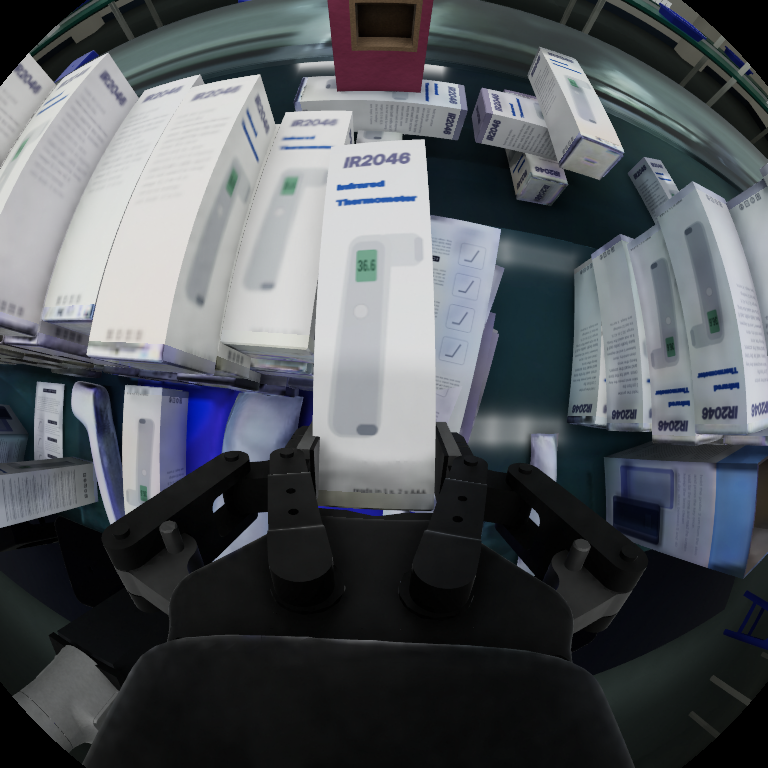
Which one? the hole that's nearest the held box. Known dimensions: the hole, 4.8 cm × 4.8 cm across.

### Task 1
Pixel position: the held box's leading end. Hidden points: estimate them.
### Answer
[382, 169]
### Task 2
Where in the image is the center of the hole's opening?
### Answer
[385, 25]
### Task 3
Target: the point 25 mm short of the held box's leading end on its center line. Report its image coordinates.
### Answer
[382, 203]
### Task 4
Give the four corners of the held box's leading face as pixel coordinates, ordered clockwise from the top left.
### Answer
[331, 145], [424, 138], [425, 191], [349, 195]
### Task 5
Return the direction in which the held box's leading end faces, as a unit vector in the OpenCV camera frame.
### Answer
[0.01, -1.00, 0.08]
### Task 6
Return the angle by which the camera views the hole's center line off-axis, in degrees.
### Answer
23°
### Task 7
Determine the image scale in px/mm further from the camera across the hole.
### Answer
0.9
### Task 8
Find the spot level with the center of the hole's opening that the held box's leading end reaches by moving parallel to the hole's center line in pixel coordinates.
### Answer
[386, 39]
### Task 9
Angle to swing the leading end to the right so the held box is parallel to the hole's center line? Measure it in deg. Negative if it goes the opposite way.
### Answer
1
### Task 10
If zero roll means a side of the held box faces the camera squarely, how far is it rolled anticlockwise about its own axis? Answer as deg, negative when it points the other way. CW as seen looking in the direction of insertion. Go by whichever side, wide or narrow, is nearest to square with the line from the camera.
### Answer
7
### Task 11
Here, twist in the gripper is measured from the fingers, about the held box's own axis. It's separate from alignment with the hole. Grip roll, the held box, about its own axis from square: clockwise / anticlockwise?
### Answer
anticlockwise
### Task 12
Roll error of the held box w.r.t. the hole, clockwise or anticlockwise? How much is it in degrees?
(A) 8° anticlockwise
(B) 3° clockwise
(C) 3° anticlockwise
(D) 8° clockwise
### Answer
A
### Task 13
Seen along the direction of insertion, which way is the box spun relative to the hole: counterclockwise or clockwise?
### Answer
It's spun counterclockwise.
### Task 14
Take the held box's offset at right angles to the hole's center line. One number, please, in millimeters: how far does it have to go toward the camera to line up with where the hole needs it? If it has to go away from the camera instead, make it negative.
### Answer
+15.8 mm
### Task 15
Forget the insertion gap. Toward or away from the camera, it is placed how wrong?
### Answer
Too far away from the camera
